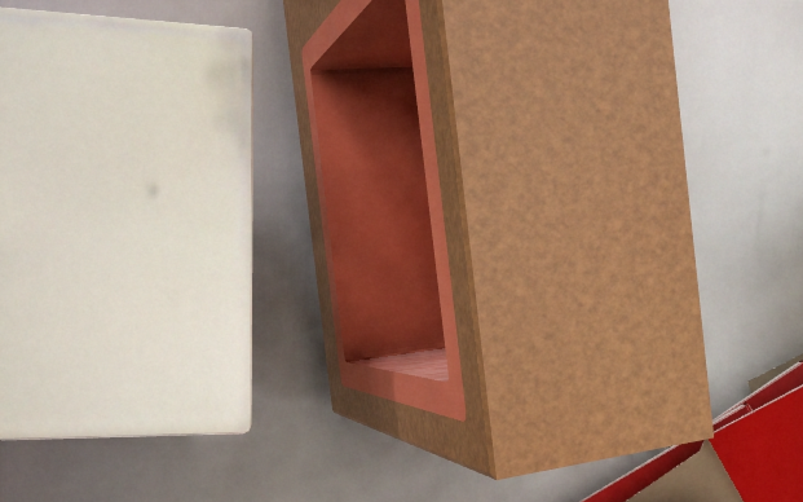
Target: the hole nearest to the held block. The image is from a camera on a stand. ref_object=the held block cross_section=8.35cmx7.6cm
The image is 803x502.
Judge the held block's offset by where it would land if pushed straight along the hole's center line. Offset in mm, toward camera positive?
-11 mm
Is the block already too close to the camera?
No
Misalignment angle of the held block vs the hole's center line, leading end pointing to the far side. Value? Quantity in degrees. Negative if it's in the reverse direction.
-4.8
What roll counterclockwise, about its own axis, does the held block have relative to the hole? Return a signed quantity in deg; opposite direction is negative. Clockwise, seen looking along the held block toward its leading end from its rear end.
1.5
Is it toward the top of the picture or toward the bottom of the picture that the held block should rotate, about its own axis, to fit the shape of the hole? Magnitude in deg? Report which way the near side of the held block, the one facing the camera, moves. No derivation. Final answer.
Down, 1.5 degrees
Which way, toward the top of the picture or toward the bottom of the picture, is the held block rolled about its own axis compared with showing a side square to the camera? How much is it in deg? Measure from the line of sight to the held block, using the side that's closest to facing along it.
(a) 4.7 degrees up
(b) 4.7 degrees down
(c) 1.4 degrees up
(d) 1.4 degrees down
a
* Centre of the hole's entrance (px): x=368, y=199
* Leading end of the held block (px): x=239, y=247
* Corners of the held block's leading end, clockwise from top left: x=254, y=26, x=251, y=434, x=229, y=404, x=231, y=117
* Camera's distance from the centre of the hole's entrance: 23.3 cm
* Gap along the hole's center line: 28 mm
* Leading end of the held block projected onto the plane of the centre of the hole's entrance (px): x=360, y=236
